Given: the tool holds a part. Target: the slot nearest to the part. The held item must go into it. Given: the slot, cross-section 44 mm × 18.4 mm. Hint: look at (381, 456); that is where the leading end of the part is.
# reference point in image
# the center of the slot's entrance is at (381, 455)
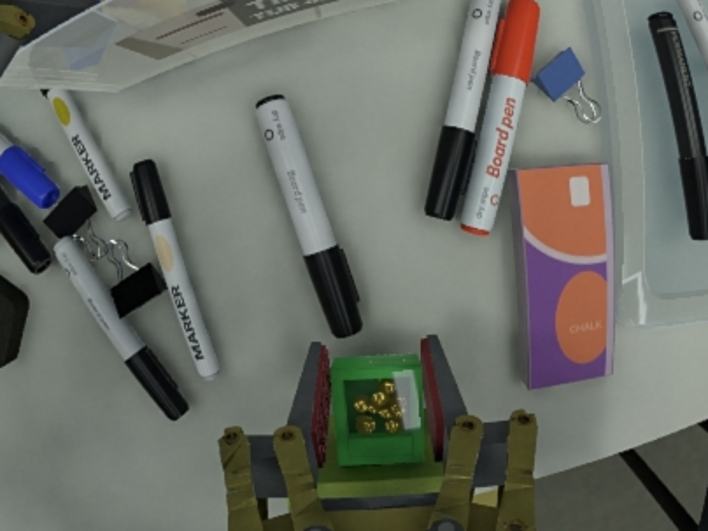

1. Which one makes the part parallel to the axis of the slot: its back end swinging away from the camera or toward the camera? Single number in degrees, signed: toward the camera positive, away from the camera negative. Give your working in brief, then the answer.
If it were straight, the part would be seen about 56° from end-on
It's seen about 56° from end-on
Its back end leans 56 - 56 = 0°
Answer: 0
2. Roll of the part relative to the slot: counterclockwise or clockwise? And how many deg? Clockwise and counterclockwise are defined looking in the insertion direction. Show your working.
Across its leading end, its midline runs from (339, 457) to (422, 454)
Matched to the slot, that would run from (339, 458) to (422, 453)
So it's rolled about 1° clockwise
Answer: clockwise, 1 degree
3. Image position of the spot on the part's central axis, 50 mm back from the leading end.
(376, 368)
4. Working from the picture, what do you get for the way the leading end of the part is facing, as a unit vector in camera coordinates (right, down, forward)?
[0.07, 0.96, 0.26]
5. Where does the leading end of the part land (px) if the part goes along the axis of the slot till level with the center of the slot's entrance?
(381, 457)
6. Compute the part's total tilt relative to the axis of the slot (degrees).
1 degree
